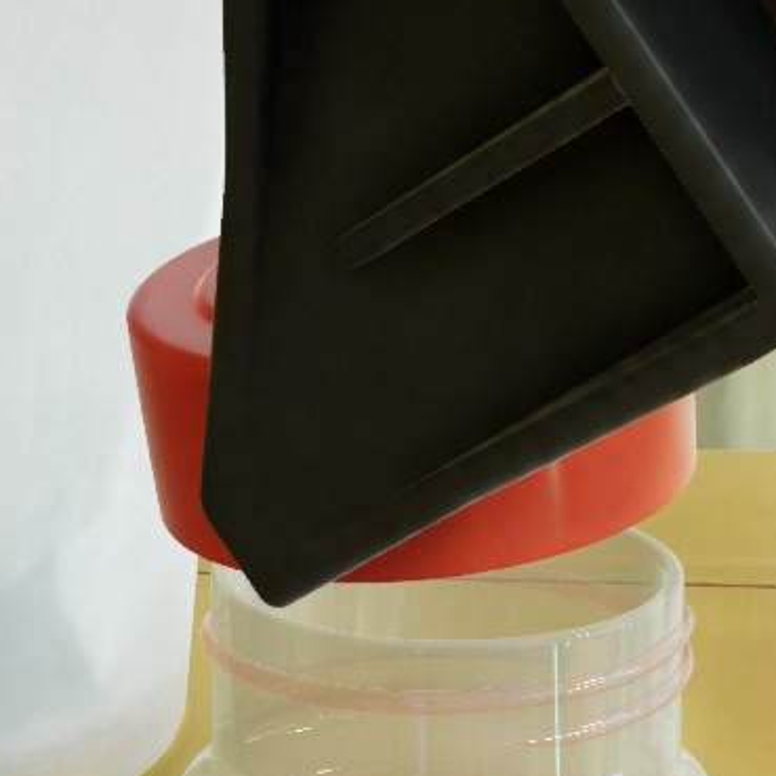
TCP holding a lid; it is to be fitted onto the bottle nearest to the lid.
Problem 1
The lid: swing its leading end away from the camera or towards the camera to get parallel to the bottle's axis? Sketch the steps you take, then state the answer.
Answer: If it were straight, the lid would be seen about 73° from end-on
It's seen about 70° from end-on
Its back end leans 73 - 70 = 3° towards the camera, so its leading end points away from the camera
Final answer: towards

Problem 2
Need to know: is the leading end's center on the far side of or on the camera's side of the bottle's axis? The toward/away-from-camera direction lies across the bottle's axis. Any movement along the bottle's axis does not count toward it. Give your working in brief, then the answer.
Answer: Leading end at (428, 482), bottle at (448, 566)
Gap along the axis ≈ 5.1 mm
Pushed straight on, it lands at (428, 534)
Its miss has a component of 32.1 px away from the camera
Scale that way ≈ 3.3 px/mm
Offset = 32.1 / 3.3 = 9.7 mm
Final answer: far side

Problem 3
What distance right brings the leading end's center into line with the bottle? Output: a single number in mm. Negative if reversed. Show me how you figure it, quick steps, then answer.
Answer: Leading end at (428, 482), bottle at (448, 566)
Gap along the axis ≈ 5.1 mm
Pushed straight on, it lands at (428, 534)
Its miss has a component of 19.8 px left
Scale that way ≈ 10.64 px/mm
Offset = 19.8 / 10.64 = 1.9 mm
Final answer: 1.9

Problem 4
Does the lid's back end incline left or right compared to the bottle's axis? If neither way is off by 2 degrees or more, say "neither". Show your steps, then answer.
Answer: Leading end at (428, 482)
10 mm back along its center line: (417, 383)
If it were straight, that would be at (429, 381)
The difference has a component of 11.9 px left
At about 10.65 px/mm, that's 11.9 / 10.65 = 1.1 mm
Its back end leans asin(1.1 / 10) = 6° that way, so its leading end points right
Final answer: left
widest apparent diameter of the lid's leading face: 538 px
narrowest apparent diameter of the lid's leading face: 187 px
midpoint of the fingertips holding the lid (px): (366, 443)
